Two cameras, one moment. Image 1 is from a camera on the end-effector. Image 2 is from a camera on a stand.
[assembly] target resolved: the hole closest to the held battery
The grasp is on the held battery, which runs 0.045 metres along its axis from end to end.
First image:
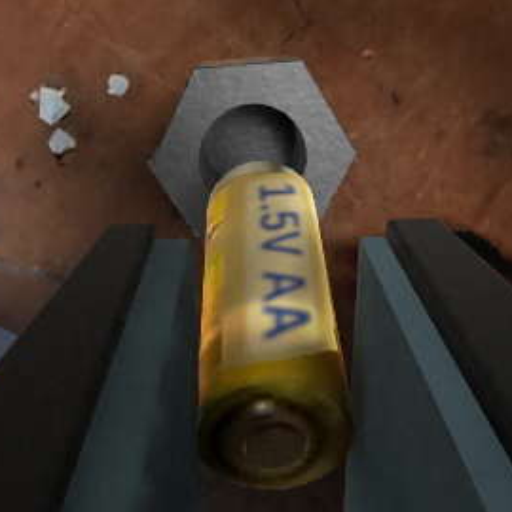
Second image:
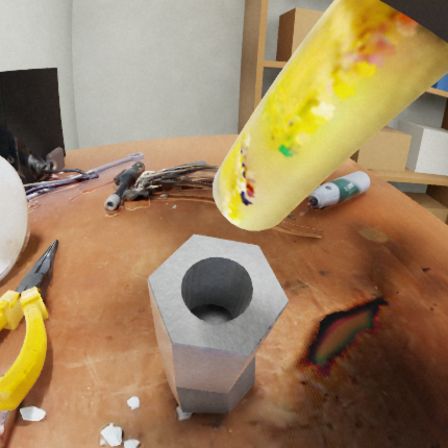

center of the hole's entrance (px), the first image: (252, 161)
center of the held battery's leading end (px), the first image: (260, 209)
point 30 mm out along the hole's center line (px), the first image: (257, 192)
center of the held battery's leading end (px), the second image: (252, 196)
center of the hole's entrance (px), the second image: (219, 289)
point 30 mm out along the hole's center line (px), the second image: (239, 205)
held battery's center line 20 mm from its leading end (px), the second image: (318, 116)
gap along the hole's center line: 33.3 mm
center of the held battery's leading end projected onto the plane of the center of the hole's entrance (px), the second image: (225, 291)
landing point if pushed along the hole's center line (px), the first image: (255, 170)
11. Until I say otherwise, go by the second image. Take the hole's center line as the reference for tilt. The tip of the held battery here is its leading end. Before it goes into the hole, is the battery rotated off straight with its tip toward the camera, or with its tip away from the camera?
It's rotated with its tip away from the camera.
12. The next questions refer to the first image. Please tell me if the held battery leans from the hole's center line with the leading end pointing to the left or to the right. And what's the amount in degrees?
0 deg
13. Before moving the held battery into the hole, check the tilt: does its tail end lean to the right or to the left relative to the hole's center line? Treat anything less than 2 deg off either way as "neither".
neither
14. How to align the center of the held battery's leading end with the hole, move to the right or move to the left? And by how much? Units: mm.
0.4 mm left
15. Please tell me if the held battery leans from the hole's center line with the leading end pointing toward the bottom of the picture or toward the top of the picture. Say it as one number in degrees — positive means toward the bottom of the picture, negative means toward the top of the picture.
-16
